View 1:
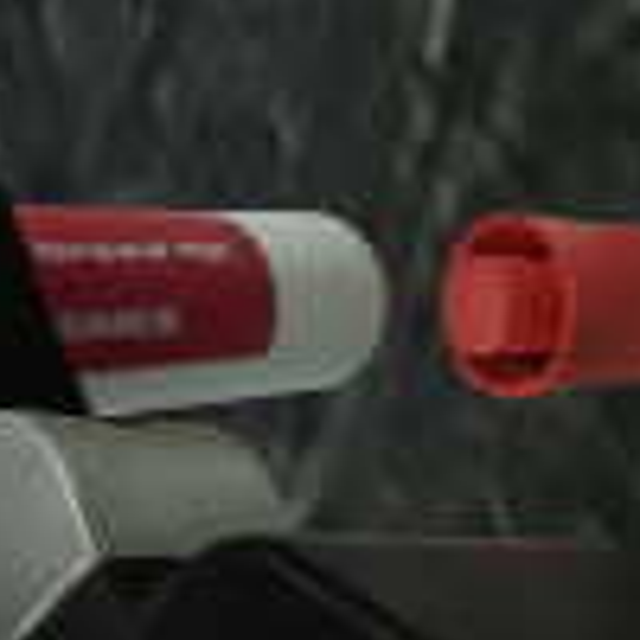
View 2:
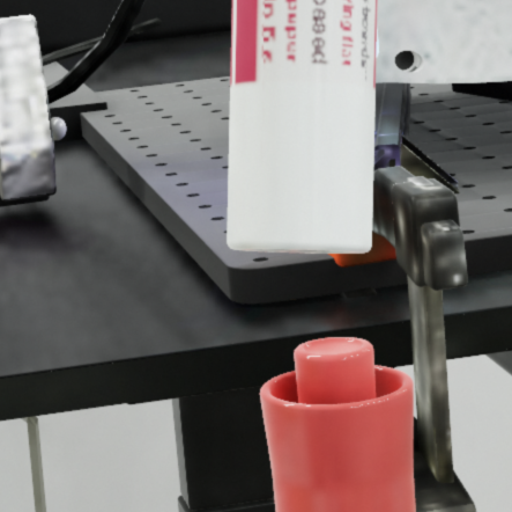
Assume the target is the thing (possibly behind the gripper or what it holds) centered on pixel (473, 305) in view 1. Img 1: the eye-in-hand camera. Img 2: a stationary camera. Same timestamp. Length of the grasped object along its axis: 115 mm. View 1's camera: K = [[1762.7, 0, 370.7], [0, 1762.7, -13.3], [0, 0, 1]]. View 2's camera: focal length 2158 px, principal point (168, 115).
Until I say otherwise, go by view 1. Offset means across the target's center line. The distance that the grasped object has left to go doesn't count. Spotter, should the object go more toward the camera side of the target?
Yes
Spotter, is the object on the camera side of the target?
No
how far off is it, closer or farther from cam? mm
farther, 8.4 mm
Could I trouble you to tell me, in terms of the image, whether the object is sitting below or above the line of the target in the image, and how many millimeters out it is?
Above, 0.8 mm
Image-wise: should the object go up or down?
Down
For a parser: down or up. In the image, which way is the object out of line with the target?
up
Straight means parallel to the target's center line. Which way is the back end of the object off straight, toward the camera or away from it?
Toward the camera, by 15°.
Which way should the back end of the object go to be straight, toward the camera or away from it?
Away from the camera, by 15°.
